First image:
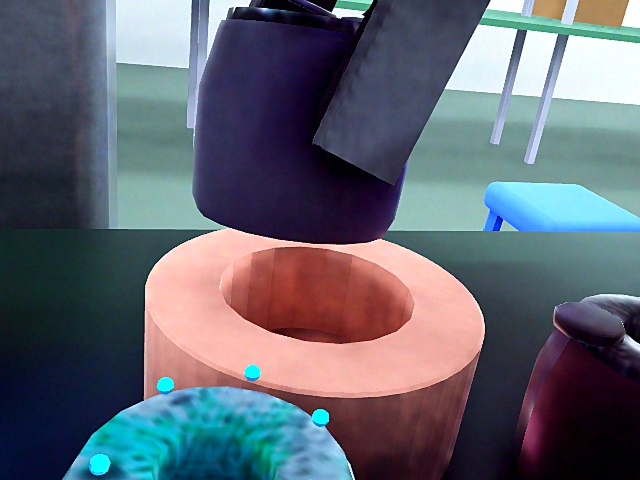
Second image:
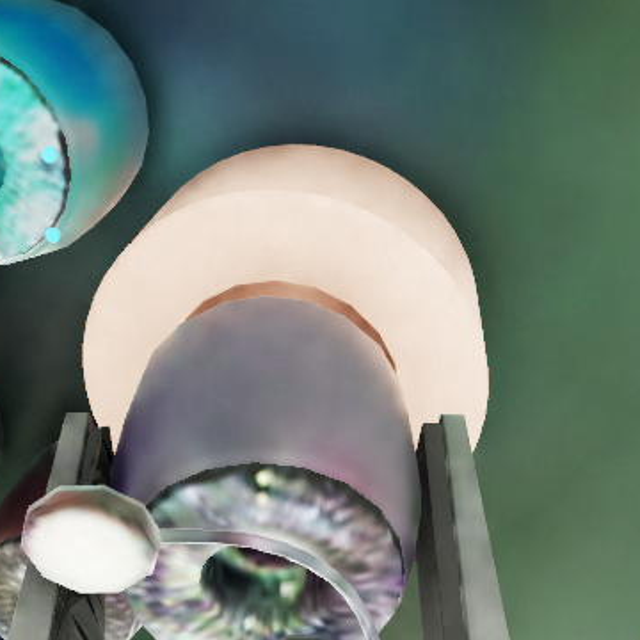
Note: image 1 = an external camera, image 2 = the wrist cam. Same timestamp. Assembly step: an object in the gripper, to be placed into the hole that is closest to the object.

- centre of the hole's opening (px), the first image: [317, 288]
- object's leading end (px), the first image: [292, 216]
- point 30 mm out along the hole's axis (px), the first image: [332, 184]
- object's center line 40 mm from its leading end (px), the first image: [315, 52]
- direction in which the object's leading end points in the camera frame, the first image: [-0.14, 0.96, 0.26]
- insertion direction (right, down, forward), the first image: [-0.12, 0.91, 0.40]
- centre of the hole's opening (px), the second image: [279, 392]
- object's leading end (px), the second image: [270, 404]
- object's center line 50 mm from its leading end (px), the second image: [260, 603]
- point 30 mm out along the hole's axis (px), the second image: [256, 468]
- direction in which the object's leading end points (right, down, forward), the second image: [0.01, -0.57, 0.82]
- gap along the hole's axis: 21.4 mm
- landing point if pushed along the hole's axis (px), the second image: [285, 354]
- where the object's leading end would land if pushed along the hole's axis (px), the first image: [284, 290]
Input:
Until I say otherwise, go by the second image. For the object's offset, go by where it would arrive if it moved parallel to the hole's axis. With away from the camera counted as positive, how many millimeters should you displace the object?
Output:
9.5 mm
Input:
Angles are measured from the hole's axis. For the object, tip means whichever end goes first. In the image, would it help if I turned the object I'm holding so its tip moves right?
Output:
Yes
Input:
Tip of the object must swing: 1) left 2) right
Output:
2
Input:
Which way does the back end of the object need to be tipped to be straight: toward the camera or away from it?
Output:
The back end needs to be tipped toward the camera.
